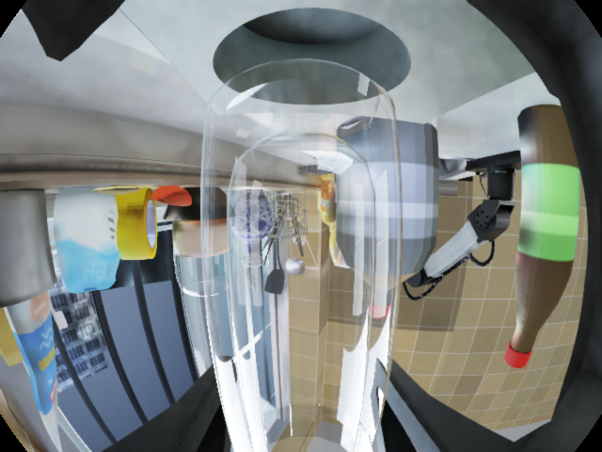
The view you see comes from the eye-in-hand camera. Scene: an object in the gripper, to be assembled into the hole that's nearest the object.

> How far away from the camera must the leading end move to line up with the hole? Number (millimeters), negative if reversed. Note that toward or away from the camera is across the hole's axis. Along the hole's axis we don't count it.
-4.2
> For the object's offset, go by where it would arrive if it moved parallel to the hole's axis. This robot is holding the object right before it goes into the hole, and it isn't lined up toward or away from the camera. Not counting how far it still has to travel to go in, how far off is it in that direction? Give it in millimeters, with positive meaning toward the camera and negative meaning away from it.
-4.2 mm
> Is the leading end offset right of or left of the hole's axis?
left
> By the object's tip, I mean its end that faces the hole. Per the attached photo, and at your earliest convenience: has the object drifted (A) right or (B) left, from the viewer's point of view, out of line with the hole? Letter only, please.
B
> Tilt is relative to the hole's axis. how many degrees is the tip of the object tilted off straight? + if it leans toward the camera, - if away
-6°
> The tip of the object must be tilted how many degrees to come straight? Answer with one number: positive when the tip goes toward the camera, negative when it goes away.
+6°
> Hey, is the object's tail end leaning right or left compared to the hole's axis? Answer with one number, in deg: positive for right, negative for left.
+1
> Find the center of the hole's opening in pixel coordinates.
x=312, y=71
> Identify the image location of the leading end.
x=300, y=105
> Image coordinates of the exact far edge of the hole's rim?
x=310, y=105
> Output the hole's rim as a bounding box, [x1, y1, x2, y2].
[213, 7, 410, 105]
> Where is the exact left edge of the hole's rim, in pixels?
x=218, y=77
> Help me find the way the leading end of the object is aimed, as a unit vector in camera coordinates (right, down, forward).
[-0.01, -1.00, -0.02]
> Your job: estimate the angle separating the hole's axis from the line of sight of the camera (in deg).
61
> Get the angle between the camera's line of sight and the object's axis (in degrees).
63
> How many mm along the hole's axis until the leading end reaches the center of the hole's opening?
10.5 mm
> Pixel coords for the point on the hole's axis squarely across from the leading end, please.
x=312, y=100
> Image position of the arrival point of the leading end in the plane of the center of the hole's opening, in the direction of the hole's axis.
x=300, y=77
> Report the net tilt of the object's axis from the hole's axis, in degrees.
6
